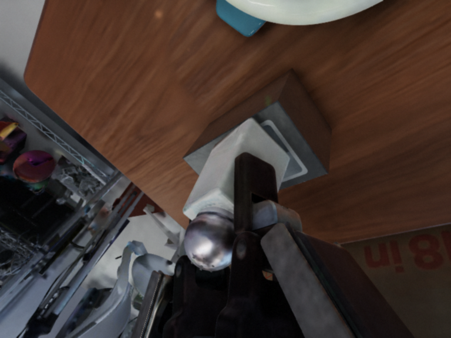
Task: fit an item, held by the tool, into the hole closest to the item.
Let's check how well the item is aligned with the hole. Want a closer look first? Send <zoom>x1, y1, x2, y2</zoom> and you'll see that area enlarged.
<zoom>90, 58, 370, 338</zoom>
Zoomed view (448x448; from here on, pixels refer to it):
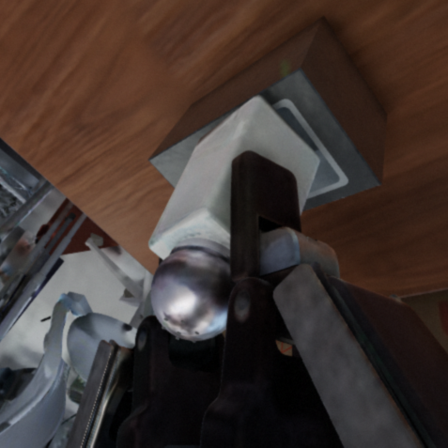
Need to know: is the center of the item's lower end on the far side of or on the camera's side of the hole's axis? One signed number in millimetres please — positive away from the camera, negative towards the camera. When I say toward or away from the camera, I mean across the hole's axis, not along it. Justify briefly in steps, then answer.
Leading end at (258, 147), hole at (274, 162)
Gap along the axis ≈ 3.9 mm
Pushed straight in, it lands at (261, 141)
Its miss has a component of 14.0 px towards the camera
Scale that way ≈ 1.99 px/mm
Offset = 14.0 / 1.99 = 7.0 mm
Answer: -7.0
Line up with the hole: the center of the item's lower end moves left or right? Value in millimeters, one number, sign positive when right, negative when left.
8.1
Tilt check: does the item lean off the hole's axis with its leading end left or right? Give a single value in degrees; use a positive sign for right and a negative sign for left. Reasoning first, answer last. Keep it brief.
Leading end at (258, 147)
50 mm back along its center line: (217, 244)
If it were straight, that would be at (214, 241)
The difference has a component of 3.4 px right
At about 3.36 px/mm, that's 3.4 / 3.36 = 1.0 mm
Its rear end leans asin(1.0 / 50) = 1° that way, so its leading end points left
Answer: -1
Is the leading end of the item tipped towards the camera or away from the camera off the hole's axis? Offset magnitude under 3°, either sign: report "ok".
ok
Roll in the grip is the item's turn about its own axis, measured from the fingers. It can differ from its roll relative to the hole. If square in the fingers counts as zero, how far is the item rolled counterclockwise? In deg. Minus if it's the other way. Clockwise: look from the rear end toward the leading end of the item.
-1
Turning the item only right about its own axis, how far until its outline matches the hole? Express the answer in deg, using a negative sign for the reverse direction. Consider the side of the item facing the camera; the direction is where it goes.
6
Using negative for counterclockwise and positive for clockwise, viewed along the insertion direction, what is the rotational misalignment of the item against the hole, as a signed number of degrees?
-6°
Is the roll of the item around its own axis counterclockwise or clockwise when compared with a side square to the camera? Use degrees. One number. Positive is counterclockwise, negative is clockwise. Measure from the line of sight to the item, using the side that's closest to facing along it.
-28
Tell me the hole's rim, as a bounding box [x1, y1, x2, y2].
[211, 104, 342, 209]
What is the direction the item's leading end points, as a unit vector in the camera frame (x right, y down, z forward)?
[0.32, -0.63, 0.71]
